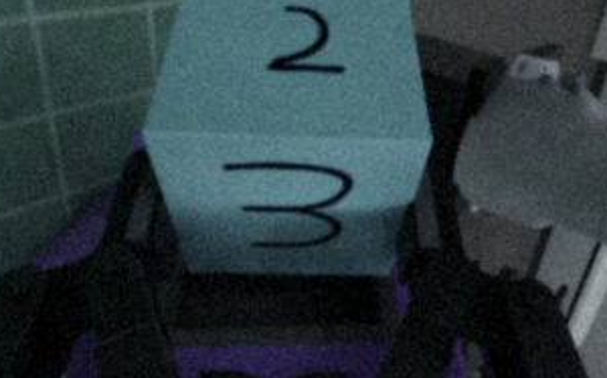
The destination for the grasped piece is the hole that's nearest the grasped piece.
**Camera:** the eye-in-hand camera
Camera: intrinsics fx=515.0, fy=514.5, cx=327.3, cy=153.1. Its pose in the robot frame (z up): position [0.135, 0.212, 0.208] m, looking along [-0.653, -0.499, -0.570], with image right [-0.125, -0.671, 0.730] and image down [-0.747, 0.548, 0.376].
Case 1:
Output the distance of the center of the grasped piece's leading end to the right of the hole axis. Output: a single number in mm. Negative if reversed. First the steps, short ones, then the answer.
Leading end at [293, 186], hole at [276, 226]
Gap along the axis ≈ 4.9 mm
Pushed straight in, it lands at [293, 194]
Its miss has a component of 18.8 px to the right
Scale that way ≈ 2.75 px/mm
Offset = 18.8 / 2.75 = 6.8 mm
Final answer: 6.8
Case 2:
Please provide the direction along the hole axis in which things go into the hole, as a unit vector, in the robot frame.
[-0.98, 0.00, -0.21]
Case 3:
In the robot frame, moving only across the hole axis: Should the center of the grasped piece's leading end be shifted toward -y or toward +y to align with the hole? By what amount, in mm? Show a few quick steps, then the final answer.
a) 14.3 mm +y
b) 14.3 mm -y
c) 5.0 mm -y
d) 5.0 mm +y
Move to the right ≈ -6.8 mm, along [-0.14, -0.74, 0.66]
Move further from the camera ≈ -13.8 mm, along [0.15, -0.67, -0.73]
y: -6.8 × -0.74 + -13.8 × -0.67 = 14.3 mm
Final answer: a
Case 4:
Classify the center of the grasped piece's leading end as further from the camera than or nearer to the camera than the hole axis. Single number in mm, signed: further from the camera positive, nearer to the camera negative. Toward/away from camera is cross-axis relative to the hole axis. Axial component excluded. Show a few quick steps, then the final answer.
Leading end at [293, 186], hole at [276, 226]
Gap along the axis ≈ 4.9 mm
Pushed straight in, it lands at [293, 194]
Its miss has a component of 31.3 px further from the camera
Scale that way ≈ 2.27 px/mm
Offset = 31.3 / 2.27 = 13.8 mm
Final answer: 13.8
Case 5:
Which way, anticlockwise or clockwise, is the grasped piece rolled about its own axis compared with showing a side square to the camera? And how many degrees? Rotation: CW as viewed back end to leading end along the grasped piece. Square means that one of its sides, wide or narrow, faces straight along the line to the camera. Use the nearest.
clockwise, 2°
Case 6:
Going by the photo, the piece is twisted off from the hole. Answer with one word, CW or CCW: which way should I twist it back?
CCW
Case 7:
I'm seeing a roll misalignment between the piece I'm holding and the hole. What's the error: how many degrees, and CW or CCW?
2° CW
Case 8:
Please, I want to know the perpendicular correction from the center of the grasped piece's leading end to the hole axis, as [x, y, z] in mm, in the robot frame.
[-1.2, 14.3, 5.6]
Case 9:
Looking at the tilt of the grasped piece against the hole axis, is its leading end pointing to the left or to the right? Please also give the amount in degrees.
left, 1°
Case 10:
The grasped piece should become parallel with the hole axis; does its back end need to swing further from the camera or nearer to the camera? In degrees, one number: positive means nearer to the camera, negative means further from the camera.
-2
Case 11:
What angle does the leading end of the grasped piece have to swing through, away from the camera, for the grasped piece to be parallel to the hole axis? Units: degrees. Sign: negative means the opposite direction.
-2
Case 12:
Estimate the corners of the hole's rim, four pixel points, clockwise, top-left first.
[193, 150], [362, 148], [382, 323], [163, 329]
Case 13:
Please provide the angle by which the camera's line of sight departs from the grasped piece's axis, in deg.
35°
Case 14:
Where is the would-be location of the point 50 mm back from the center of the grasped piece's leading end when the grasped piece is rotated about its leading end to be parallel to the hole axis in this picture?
[290, 83]
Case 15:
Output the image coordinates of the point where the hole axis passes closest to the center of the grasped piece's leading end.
[276, 218]
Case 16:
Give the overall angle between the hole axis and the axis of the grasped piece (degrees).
2°
